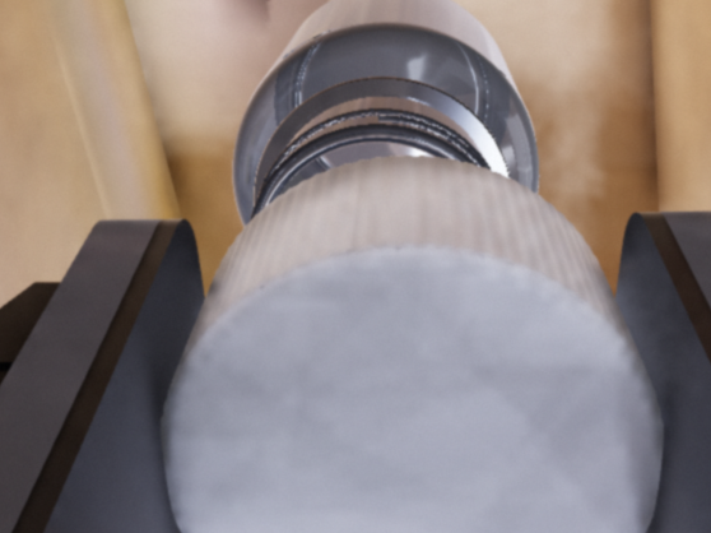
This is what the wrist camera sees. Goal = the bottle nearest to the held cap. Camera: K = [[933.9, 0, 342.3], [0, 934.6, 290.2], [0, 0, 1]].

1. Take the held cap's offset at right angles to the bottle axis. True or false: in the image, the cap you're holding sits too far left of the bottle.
False
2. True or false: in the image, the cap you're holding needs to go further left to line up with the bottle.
True
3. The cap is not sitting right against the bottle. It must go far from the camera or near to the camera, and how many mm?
Far from the camera, by 4.6 mm.
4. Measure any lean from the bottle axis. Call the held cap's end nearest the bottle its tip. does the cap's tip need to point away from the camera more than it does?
yes
